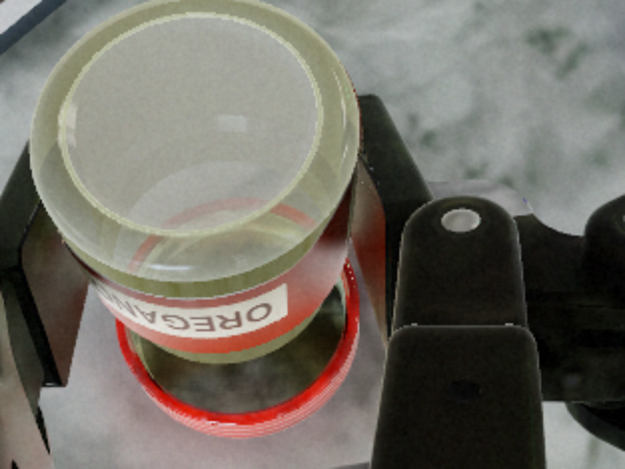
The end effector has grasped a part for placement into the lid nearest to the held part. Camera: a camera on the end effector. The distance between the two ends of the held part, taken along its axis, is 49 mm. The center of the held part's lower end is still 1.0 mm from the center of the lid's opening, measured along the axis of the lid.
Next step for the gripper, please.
Move the part 9.1 mm toward the camera. Then push it straight in.
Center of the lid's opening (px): (235, 304)
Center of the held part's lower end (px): (222, 257)
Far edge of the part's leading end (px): (194, 165)
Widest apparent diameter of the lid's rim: 227 px
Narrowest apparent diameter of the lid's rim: 208 px
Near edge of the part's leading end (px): (253, 359)
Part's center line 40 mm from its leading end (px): (195, 146)
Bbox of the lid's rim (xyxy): [125, 204, 349, 414]
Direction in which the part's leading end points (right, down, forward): [0.10, 0.59, 0.80]
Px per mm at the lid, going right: 5.7
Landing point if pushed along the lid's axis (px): (222, 259)
